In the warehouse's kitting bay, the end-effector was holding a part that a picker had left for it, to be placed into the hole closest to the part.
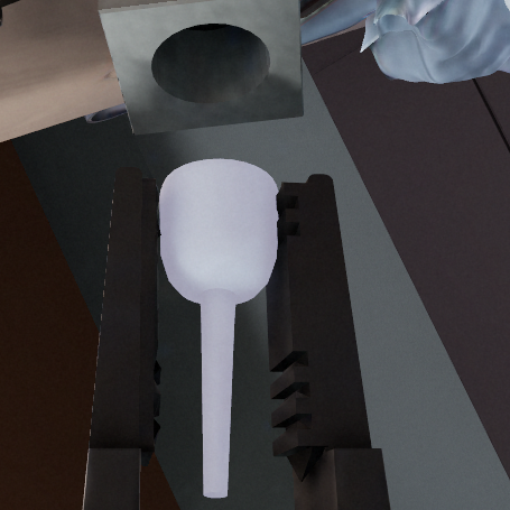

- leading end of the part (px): (219, 190)
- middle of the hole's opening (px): (210, 65)
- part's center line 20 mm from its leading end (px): (217, 310)
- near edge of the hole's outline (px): (207, 23)
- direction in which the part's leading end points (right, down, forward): [0.02, -0.82, 0.57]
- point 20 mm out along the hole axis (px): (219, 168)
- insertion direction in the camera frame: [-0.05, -0.80, 0.60]
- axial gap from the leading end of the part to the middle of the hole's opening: 18.4 mm
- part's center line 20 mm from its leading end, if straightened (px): (228, 308)
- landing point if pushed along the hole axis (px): (212, 98)
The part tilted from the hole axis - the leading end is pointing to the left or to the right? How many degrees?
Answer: right, 4 degrees
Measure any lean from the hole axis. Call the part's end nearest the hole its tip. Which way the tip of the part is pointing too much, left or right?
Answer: It points too much to the right.
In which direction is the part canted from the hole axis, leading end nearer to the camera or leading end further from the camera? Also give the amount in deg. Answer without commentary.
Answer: nearer, 2 degrees
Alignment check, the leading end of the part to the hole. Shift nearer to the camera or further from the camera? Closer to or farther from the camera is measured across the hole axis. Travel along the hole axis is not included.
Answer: nearer
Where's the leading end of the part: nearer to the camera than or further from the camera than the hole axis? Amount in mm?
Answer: further, 8.2 mm
